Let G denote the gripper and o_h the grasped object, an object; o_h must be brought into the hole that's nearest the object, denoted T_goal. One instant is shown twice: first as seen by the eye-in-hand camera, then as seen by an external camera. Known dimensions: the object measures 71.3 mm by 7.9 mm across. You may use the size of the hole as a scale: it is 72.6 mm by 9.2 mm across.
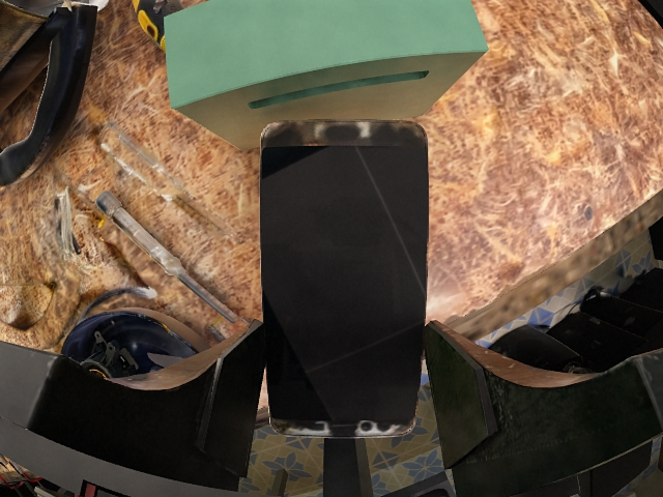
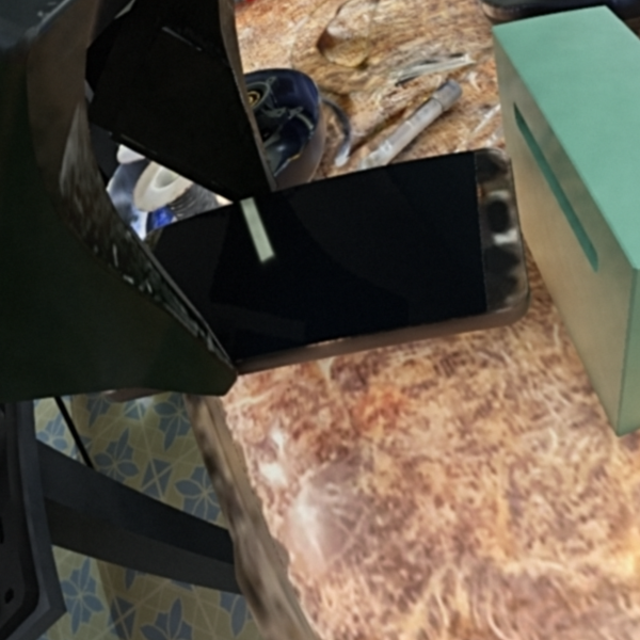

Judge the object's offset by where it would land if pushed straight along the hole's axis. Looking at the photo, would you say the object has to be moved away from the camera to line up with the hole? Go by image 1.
No
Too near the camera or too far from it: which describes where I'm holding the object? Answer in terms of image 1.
Too far from it.
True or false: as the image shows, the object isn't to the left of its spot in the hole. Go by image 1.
False
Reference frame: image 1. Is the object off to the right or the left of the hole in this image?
The left
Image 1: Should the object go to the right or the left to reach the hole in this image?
The right
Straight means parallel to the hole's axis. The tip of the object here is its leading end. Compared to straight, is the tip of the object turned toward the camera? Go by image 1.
No
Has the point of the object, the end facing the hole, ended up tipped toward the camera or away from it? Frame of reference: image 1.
Away from it
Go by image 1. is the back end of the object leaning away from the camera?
no
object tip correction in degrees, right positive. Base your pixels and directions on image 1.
-11
